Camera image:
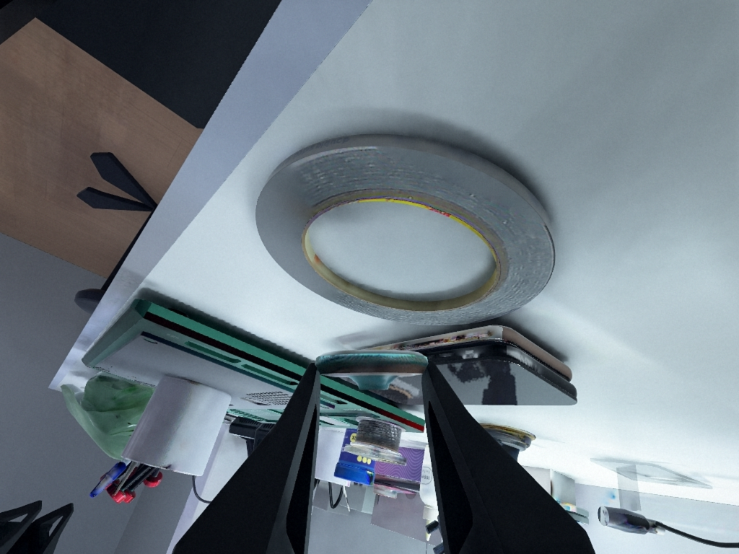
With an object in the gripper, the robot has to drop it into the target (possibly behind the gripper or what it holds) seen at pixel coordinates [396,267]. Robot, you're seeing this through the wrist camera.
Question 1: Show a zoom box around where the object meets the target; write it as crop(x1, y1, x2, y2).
crop(250, 140, 620, 510)
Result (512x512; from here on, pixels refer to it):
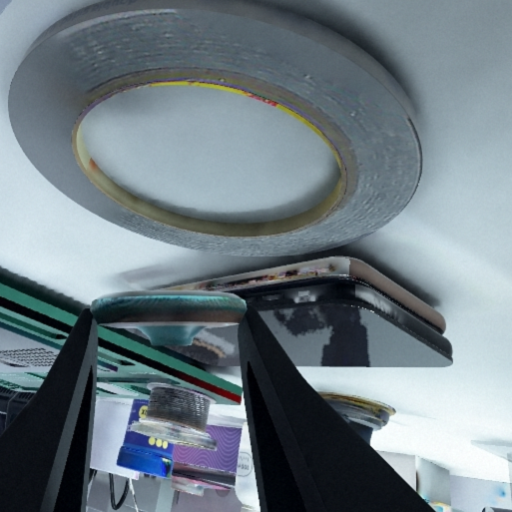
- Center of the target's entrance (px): (203, 175)
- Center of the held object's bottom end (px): (168, 294)
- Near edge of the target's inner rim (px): (223, 89)
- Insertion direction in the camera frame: [0.21, -0.85, 0.49]
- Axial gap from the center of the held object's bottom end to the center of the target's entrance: 35 mm
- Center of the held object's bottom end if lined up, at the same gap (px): (179, 285)
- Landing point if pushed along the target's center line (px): (191, 189)
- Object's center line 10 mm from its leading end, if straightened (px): (160, 329)
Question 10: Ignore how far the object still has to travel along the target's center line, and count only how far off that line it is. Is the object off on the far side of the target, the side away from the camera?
Yes
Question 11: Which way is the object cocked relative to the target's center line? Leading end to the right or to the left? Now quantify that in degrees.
13° left
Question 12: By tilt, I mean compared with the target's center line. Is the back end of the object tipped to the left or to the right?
right
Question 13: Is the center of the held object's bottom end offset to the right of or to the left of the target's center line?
Left
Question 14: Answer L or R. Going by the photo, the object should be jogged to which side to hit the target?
R
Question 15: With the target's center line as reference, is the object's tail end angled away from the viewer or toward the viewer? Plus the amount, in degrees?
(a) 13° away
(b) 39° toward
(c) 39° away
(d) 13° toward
a
